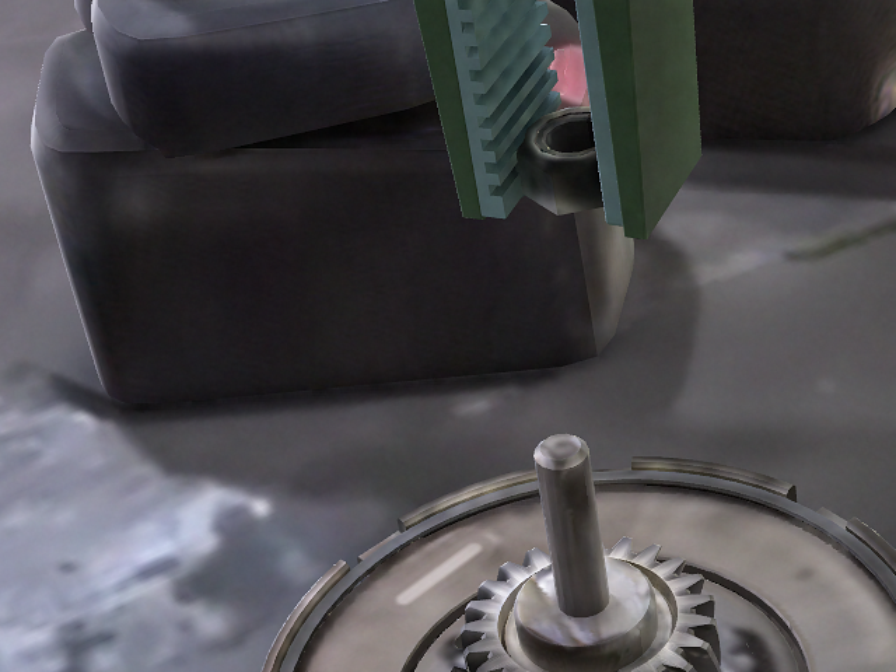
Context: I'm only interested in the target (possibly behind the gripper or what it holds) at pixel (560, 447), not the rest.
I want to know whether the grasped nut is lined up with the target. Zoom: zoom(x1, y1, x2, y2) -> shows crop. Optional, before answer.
zoom(400, 100, 850, 550)
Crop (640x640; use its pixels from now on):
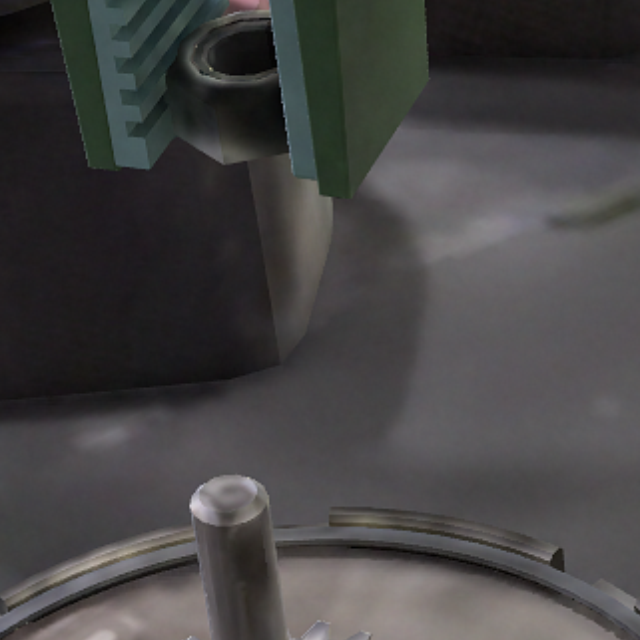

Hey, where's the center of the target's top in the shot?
(227, 493)

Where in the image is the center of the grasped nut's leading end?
(258, 114)

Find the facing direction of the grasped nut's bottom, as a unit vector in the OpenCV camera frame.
[0.15, 0.80, 0.58]

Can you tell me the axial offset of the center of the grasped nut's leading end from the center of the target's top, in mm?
53 mm

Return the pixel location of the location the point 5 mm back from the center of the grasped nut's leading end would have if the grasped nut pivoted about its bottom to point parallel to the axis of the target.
(253, 76)

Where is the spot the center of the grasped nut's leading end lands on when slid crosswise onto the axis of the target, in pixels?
(169, 115)

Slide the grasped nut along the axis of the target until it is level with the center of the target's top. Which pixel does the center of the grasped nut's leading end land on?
(310, 495)

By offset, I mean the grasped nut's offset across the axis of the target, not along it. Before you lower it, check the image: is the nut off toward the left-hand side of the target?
No

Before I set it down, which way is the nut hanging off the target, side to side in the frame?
Right

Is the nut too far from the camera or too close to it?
Too close to the camera, by 2 mm.

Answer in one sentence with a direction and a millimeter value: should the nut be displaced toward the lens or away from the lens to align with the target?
It should be displaced 2 mm away from the lens.

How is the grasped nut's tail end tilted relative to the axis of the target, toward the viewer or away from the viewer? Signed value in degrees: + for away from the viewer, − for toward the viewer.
1
